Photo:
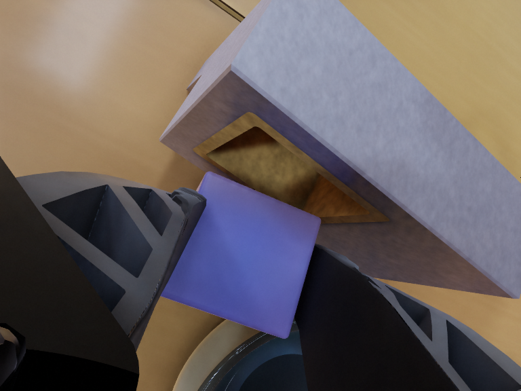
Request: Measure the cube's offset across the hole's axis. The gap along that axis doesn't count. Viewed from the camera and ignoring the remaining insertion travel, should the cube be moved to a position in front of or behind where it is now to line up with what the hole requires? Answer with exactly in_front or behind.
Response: in_front
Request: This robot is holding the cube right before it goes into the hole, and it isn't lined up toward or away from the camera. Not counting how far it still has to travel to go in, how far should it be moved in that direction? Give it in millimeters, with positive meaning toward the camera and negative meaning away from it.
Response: +13.7 mm
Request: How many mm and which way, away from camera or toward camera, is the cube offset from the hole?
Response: 13.7 mm away from the camera.
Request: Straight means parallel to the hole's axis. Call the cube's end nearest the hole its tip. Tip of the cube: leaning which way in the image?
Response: Left
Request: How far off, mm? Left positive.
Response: 3.7 mm
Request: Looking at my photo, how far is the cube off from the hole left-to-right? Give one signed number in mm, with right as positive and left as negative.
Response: -3.7 mm
